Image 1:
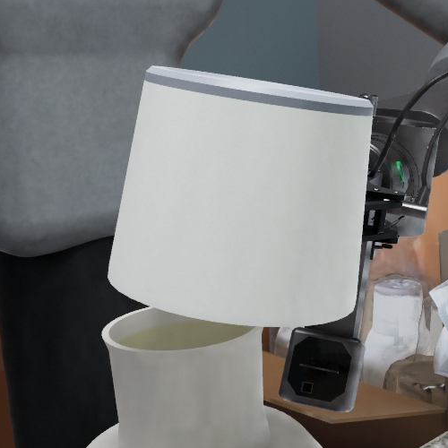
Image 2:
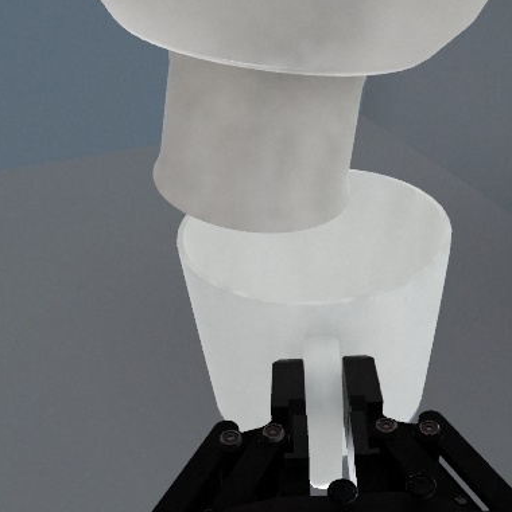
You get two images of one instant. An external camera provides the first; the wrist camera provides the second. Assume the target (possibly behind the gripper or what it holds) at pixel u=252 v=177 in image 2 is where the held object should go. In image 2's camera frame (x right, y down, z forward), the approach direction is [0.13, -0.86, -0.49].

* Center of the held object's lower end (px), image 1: [234, 285]
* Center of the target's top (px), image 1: [184, 324]
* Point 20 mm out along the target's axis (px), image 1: [180, 274]
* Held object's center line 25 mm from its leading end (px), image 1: [243, 220]
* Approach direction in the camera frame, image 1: [0.04, 0.98, 0.21]
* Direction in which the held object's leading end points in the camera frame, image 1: [-0.16, 0.97, 0.18]
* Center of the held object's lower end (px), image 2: [313, 224]
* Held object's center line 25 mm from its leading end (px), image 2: [315, 286]
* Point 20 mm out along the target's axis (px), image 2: [245, 230]
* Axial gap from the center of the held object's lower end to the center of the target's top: 17 mm
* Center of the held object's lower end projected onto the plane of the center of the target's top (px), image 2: [322, 180]
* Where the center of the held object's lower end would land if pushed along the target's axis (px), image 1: [237, 328]
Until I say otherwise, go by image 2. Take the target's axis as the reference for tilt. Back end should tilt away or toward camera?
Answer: away
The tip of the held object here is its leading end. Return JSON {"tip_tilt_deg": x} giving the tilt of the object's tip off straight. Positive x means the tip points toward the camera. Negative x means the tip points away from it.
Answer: {"tip_tilt_deg": -3}
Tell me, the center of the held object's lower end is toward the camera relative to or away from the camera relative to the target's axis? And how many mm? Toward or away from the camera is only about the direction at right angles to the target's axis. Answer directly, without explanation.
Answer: 5 mm away
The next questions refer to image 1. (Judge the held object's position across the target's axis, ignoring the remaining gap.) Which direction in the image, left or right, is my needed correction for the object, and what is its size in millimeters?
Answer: Left, 19 mm
